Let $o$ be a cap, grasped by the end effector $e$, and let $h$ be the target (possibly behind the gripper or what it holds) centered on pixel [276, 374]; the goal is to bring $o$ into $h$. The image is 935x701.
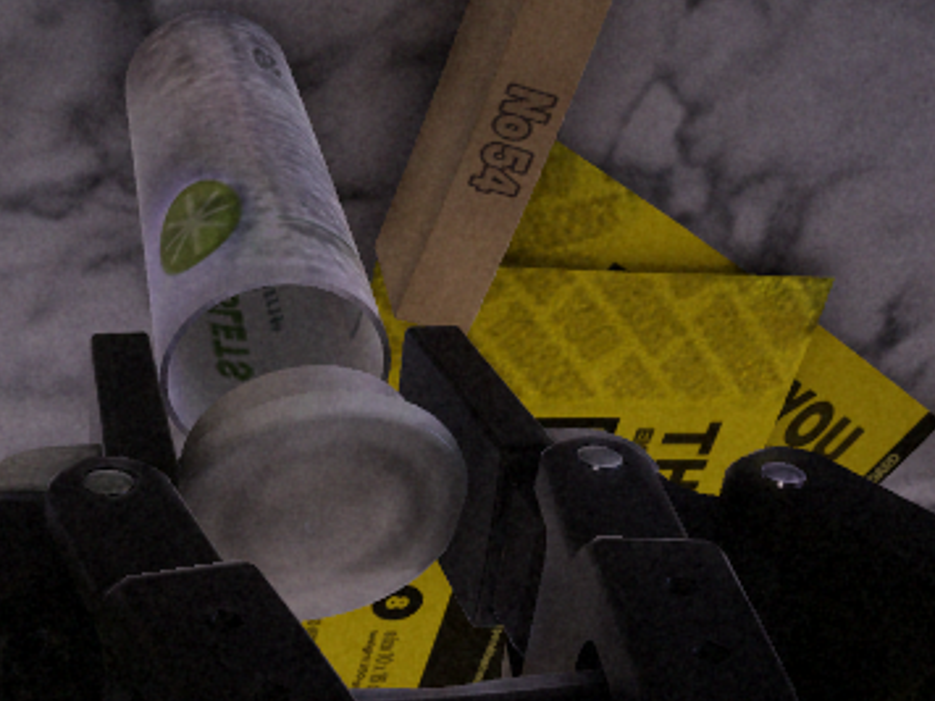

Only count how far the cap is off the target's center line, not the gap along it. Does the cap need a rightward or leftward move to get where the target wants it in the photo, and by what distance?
Leftward, 0.7 mm
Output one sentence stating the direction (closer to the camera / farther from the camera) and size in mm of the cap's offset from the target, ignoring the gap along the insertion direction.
The cap is 3.4 mm closer to the camera.
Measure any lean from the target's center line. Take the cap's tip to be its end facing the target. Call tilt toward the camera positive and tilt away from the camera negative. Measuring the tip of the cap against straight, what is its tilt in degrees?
+4°
